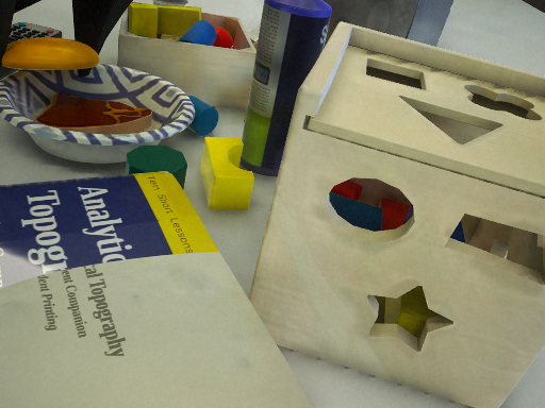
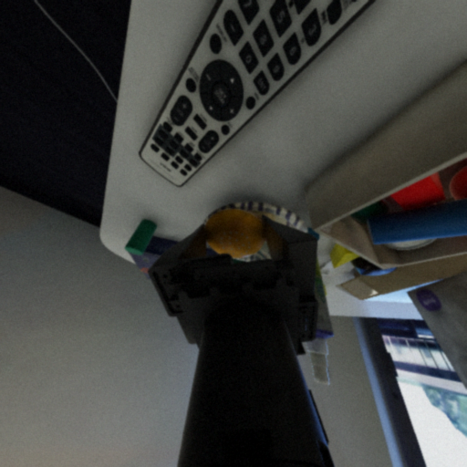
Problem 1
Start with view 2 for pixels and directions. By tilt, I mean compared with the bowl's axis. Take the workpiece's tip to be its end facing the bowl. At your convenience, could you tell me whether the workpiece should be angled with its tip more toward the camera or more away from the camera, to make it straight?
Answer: Toward

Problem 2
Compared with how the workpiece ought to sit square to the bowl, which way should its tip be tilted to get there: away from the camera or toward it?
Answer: Toward it

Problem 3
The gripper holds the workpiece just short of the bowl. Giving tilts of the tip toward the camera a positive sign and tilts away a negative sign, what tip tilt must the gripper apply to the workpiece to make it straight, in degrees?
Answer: +15°

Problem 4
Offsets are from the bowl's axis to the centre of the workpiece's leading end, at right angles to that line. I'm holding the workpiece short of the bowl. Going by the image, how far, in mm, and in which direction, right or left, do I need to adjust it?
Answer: 23.8 mm, right

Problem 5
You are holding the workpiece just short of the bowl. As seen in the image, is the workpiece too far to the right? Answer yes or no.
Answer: No

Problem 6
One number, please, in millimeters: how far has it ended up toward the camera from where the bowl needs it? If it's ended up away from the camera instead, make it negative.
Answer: +36.1 mm

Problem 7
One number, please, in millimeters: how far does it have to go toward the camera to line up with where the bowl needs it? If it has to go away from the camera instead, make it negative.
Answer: -36.1 mm

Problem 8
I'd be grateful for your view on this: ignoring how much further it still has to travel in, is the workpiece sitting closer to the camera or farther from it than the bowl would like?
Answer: closer

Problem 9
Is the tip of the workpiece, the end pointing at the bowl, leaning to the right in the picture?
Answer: No

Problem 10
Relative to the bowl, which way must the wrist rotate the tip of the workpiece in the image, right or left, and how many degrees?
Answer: Right, 2 degrees

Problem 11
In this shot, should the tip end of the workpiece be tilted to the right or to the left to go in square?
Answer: It should be tilted to the right.
